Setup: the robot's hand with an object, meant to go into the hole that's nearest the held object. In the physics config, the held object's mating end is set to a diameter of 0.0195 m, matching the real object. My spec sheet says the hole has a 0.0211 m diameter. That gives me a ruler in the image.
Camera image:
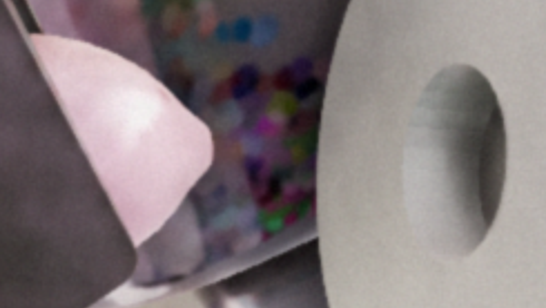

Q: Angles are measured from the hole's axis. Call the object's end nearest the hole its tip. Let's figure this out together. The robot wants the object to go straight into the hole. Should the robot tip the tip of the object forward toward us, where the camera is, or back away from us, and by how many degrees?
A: Back away from us, 3 degrees.
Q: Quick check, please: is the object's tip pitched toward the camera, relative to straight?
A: Yes
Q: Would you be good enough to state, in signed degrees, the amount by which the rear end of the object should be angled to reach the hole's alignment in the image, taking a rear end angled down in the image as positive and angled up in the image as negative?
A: -7°
